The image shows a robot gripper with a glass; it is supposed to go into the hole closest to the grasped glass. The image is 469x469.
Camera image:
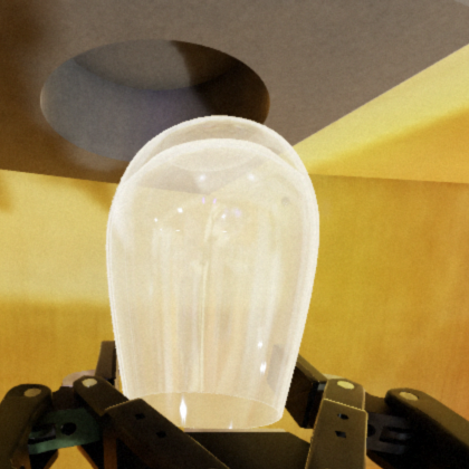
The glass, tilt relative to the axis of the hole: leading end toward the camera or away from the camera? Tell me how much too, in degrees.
Away, 5 degrees
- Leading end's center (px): (210, 148)
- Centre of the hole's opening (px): (154, 121)
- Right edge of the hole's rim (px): (266, 118)
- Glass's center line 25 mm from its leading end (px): (208, 211)
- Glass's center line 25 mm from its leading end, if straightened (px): (207, 213)
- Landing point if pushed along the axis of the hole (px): (212, 118)
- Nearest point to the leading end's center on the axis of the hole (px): (153, 149)
